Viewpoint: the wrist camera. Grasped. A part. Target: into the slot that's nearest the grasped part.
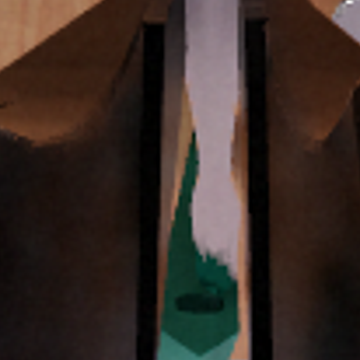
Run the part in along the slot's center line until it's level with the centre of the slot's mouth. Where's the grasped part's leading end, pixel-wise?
[216, 296]

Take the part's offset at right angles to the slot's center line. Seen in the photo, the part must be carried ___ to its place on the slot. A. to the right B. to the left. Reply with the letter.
B

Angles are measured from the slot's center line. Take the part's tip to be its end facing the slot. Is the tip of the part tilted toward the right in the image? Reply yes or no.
yes

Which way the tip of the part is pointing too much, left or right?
It points too much to the right.

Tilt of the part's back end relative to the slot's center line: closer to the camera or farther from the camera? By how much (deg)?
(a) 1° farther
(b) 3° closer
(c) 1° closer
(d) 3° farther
b

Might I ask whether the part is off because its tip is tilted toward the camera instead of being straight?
No

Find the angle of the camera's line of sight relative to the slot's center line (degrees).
17°

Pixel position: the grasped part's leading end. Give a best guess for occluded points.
[217, 292]

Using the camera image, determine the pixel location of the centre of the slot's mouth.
[199, 303]

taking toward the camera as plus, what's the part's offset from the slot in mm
-3.4 mm

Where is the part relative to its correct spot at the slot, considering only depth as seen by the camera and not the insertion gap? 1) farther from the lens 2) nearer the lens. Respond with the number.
1

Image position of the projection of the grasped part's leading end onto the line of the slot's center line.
[200, 299]

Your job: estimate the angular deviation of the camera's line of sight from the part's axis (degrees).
15°

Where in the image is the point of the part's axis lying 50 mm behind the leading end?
[216, 235]
